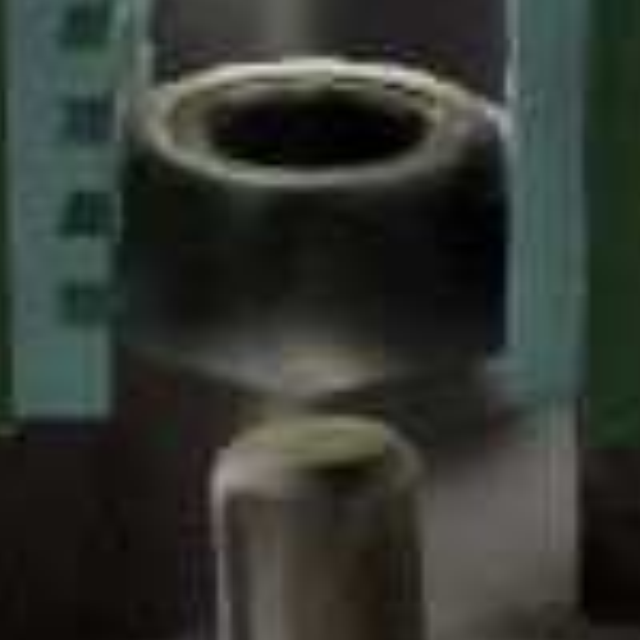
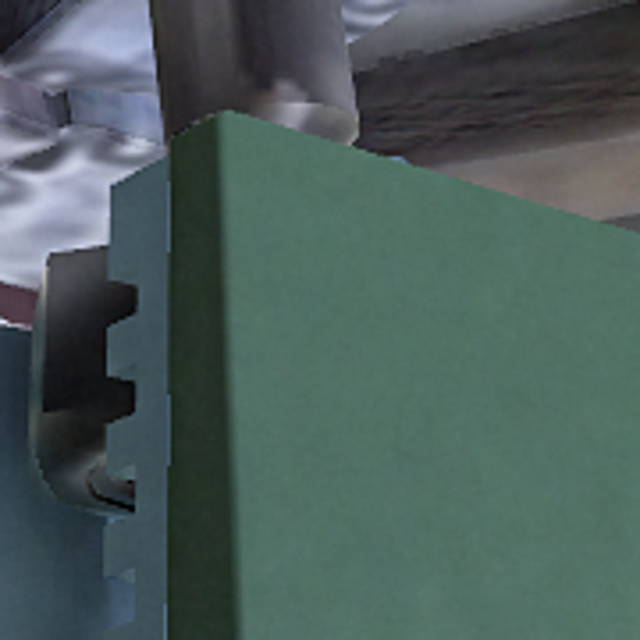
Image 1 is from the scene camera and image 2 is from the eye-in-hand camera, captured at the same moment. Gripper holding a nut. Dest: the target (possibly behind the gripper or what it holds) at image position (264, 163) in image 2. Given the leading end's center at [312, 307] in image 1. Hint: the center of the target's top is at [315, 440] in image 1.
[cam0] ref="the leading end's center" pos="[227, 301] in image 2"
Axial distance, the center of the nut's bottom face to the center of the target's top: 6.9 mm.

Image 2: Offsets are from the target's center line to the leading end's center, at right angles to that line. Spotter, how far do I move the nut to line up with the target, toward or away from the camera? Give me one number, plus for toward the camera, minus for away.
-1.6 mm
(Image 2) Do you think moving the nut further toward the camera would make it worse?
Yes
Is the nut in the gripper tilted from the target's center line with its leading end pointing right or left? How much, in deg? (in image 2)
Right, 7°
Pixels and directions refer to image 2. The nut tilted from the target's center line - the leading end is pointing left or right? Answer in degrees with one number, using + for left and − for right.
-7
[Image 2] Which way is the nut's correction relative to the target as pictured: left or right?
Right
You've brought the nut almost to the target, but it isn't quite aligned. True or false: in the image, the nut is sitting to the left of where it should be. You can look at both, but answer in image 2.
True
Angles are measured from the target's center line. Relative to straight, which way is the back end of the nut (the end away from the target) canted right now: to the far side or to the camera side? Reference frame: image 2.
Camera side
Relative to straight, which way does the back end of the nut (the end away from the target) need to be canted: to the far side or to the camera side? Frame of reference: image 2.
Far side
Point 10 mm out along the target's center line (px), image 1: [304, 221]
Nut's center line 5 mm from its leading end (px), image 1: [311, 199]
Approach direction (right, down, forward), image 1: [0.02, 0.95, 0.30]
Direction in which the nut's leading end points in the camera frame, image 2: [0.00, -0.91, 0.42]
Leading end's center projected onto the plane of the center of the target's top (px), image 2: [209, 157]
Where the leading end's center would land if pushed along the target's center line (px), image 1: [320, 460]
